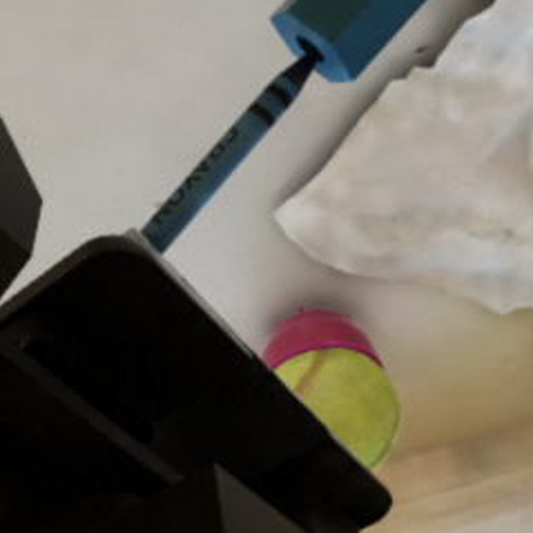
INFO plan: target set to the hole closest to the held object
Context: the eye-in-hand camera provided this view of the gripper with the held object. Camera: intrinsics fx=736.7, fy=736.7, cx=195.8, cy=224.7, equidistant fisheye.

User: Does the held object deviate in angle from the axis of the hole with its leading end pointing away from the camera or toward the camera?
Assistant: Away
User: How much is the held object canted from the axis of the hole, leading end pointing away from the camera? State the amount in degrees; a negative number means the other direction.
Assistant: 11
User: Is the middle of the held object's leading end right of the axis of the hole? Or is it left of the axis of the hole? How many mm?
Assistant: 2 mm right
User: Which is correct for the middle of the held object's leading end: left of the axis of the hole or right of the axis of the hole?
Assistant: Right
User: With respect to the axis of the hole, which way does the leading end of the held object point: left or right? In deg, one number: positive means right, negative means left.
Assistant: -1
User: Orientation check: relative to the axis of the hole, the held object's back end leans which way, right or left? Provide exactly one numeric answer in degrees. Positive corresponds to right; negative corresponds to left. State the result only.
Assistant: 1
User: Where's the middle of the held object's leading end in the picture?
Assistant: (313, 55)
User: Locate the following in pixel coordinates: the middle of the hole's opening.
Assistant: (309, 49)
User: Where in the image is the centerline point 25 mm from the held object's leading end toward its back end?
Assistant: (257, 119)
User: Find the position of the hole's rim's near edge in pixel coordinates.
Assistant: (313, 44)
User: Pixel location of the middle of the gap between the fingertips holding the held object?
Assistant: (141, 257)
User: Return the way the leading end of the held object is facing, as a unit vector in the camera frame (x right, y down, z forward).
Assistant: [0.63, -0.74, 0.23]
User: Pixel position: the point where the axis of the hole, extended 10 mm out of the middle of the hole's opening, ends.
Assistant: (285, 75)
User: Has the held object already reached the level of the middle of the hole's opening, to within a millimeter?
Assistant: Yes
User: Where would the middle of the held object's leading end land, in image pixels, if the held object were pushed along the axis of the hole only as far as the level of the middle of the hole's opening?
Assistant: (314, 54)
